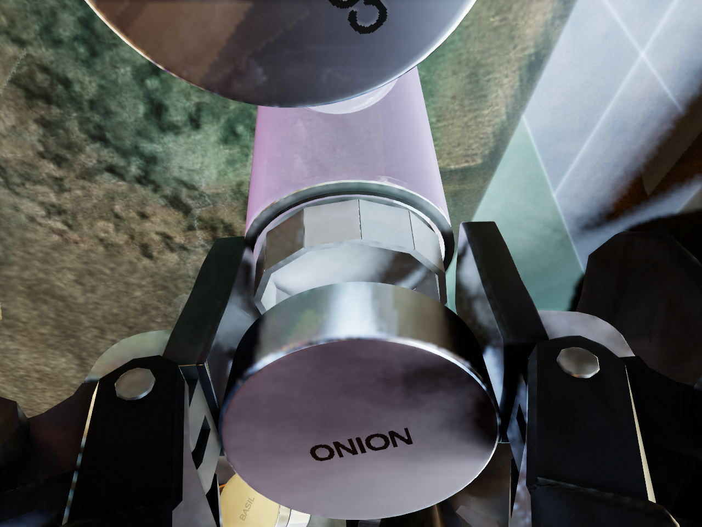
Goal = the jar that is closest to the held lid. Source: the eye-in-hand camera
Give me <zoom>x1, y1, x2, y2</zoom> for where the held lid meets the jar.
<zoom>260, 157, 630, 527</zoom>
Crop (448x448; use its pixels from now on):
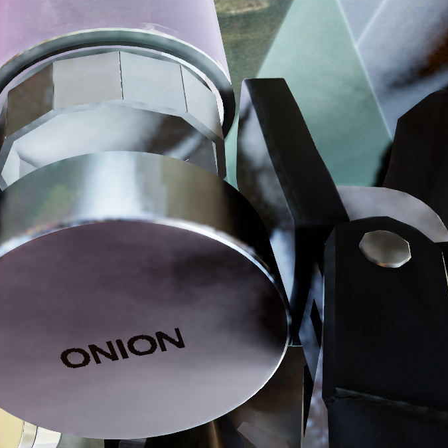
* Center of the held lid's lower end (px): (118, 273)
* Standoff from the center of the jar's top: 1.71 cm

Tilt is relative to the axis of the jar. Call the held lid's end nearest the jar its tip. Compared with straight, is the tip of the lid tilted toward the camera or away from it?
The tip is tilted 19° away from the camera.

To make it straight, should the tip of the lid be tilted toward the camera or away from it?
The tip should be tilted 19° toward the camera.

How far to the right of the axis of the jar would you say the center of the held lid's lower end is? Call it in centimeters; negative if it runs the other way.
0.04
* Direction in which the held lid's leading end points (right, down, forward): [-0.01, -0.55, 0.83]

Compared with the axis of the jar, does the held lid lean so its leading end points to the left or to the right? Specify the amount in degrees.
1 deg right
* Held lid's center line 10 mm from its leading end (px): (120, 330)
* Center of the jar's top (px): (110, 175)
